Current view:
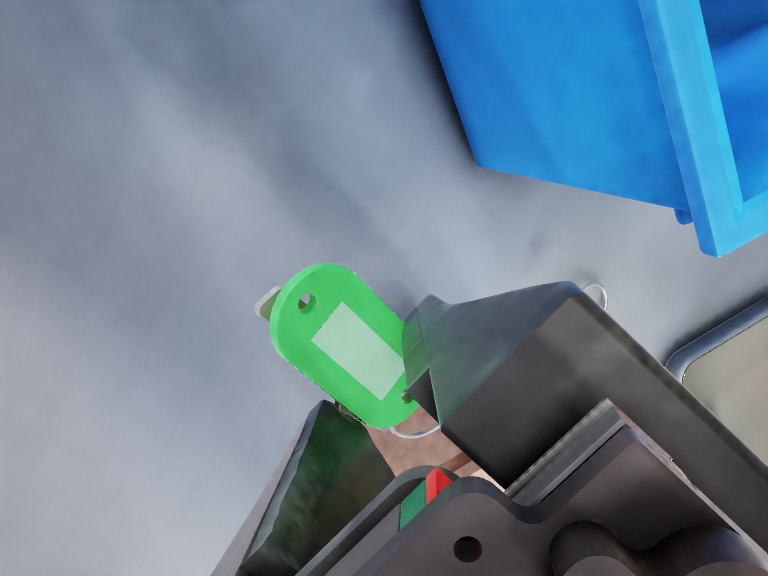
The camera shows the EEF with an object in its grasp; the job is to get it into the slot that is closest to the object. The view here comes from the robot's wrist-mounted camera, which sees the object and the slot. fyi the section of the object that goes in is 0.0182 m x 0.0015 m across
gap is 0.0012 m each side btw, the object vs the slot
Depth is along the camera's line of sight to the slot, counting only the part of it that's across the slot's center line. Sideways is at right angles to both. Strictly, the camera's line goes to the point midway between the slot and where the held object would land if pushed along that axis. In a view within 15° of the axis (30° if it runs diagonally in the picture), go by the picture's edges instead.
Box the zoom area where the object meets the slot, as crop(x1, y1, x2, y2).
crop(270, 186, 660, 576)
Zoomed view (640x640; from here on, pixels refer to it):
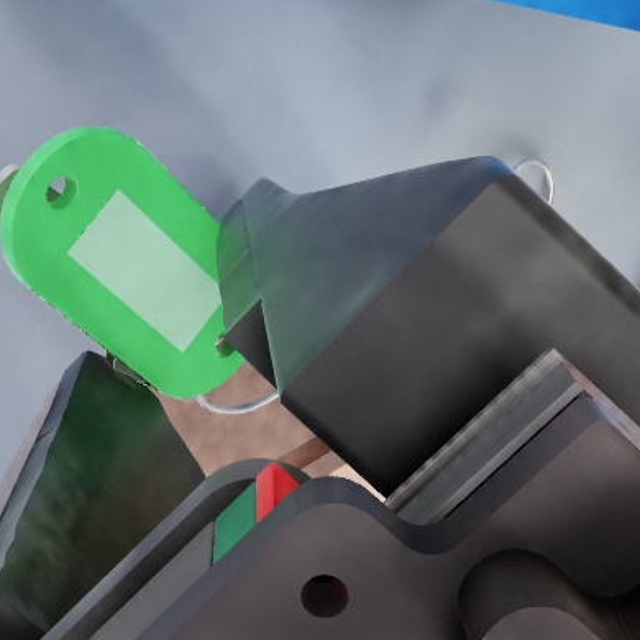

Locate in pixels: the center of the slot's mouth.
(275, 472)

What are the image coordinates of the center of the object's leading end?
(282, 392)

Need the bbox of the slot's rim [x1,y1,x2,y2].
[220, 433, 331, 509]

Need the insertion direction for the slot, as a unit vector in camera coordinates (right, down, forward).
[0.52, 0.55, 0.65]

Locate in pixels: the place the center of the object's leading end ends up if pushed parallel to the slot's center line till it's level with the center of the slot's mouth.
(325, 432)

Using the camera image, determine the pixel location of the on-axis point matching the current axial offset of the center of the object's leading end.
(229, 435)

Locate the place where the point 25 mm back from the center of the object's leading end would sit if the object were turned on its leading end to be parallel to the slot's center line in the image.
(194, 312)

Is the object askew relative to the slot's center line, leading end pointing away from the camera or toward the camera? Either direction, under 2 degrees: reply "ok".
ok

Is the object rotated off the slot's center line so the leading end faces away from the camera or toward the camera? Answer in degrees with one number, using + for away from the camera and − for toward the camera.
-0.6

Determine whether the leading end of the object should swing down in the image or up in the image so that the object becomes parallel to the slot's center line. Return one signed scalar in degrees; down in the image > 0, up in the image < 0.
1.4

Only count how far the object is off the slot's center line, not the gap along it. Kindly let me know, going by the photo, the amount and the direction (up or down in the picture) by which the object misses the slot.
Up, 9.7 mm

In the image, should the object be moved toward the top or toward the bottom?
Bottom

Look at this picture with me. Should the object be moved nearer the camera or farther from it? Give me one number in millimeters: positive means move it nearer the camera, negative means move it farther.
-2.5 mm

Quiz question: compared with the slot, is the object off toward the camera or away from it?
Toward it

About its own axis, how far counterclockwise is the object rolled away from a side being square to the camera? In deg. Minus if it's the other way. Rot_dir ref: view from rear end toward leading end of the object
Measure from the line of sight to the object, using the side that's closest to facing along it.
-14.0

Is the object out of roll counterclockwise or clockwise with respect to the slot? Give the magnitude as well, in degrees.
10.2 degrees counterclockwise

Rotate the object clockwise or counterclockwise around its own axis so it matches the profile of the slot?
Clockwise
